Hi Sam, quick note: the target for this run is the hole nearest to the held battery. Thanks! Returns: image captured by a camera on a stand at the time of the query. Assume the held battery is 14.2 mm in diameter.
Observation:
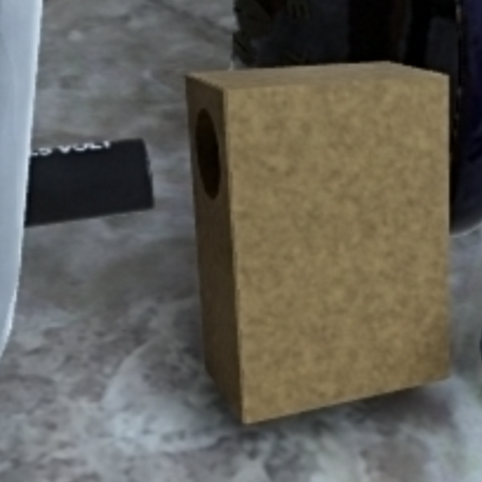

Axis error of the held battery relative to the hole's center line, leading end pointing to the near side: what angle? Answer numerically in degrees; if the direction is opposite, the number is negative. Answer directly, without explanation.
+7
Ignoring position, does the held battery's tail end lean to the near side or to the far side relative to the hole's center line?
Far side
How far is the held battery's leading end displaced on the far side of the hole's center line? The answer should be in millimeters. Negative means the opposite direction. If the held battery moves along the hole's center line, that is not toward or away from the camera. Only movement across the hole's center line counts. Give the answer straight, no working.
+5.1
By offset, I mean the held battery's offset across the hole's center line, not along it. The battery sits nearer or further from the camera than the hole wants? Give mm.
Further, 5.1 mm.
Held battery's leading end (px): (150, 173)
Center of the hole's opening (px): (207, 154)
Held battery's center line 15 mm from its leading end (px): (66, 184)
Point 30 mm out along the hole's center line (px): (37, 170)
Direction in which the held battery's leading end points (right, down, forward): [0.92, -0.14, 0.36]
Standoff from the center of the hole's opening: 9.9 mm
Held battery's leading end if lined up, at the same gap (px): (154, 159)
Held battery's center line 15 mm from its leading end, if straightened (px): (66, 182)
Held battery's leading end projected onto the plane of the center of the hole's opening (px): (202, 168)
